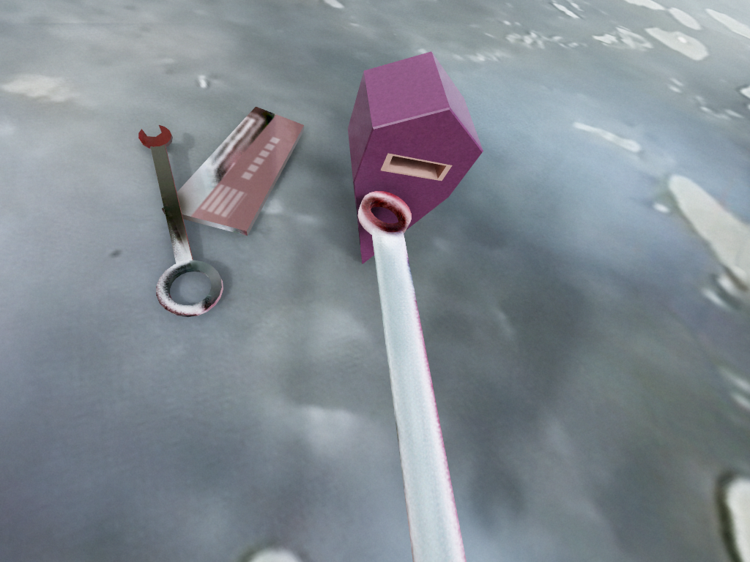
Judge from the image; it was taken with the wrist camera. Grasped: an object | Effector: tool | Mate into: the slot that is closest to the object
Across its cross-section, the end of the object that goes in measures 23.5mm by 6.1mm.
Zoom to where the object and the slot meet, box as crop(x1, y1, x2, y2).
crop(260, 120, 560, 420)
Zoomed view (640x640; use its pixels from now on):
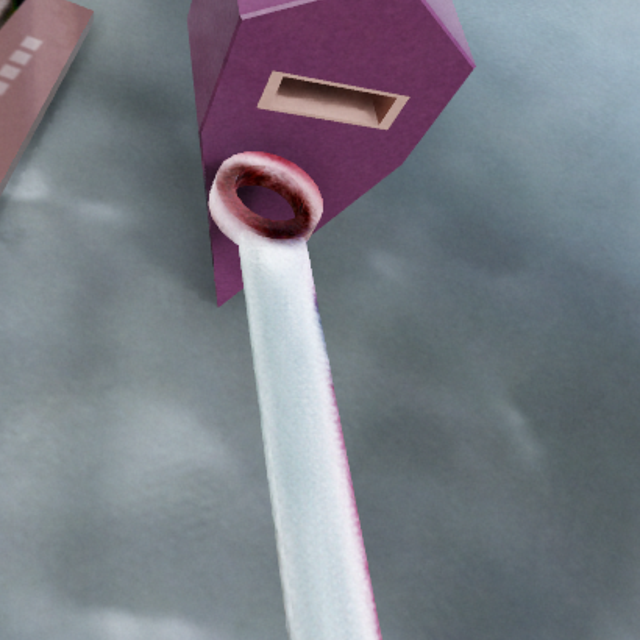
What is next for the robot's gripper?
Tilt the object's tail end 5° away from the camera, pivoting on its leading end. Shift the object 17.7 mm right and 9.9 mm towards the camera. Then guide it straight in.
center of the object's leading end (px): (259, 162)
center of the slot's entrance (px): (333, 102)
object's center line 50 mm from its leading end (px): (291, 359)
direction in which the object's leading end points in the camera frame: [-0.11, -0.85, 0.51]
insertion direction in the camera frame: [-0.11, -0.89, 0.44]
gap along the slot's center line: 2.6 mm
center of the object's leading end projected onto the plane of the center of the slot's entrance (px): (257, 153)
